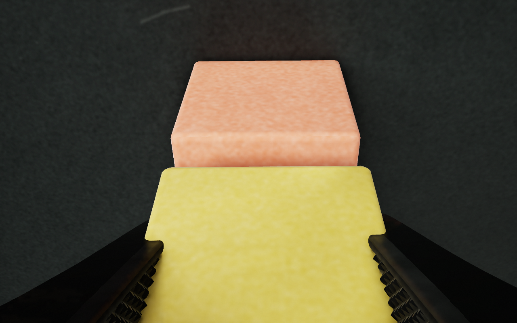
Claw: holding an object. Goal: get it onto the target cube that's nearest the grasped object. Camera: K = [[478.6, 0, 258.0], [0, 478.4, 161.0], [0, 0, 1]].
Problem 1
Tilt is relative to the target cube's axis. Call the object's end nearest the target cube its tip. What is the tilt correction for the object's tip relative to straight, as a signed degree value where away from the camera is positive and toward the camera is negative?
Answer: +4.6°
